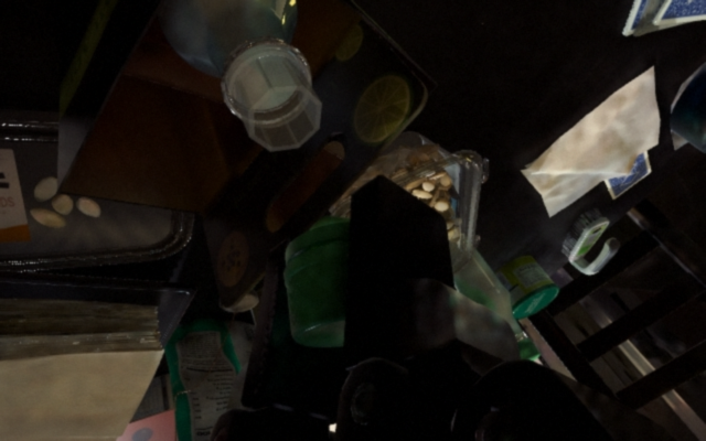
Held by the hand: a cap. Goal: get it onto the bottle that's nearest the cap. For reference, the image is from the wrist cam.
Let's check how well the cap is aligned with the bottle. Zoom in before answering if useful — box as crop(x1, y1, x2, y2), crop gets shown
crop(130, 20, 430, 320)
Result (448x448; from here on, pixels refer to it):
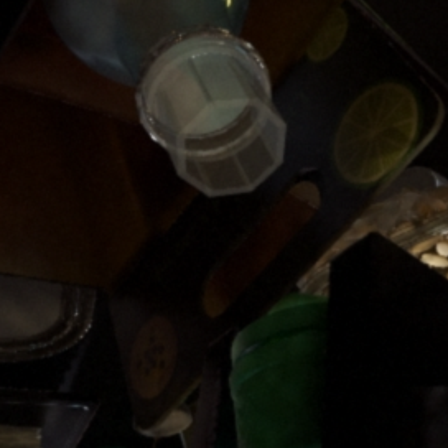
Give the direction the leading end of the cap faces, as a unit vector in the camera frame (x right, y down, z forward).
[-0.15, -0.87, 0.47]
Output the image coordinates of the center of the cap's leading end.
(315, 340)
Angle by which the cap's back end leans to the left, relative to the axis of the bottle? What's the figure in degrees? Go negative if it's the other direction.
16.1
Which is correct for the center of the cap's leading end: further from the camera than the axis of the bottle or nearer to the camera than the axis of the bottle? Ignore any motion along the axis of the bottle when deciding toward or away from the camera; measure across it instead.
further
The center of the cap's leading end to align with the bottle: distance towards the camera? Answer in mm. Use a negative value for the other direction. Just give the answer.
7.8
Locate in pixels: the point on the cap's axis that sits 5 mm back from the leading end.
(320, 371)
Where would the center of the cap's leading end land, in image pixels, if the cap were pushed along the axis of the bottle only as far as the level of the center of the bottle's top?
(238, 185)
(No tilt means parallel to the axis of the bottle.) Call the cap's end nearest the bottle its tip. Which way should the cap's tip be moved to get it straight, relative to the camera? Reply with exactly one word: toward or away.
away
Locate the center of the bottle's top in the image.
(232, 149)
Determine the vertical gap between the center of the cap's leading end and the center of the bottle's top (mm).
38.7 mm
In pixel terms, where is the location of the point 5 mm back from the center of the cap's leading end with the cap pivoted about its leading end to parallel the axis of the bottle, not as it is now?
(328, 366)
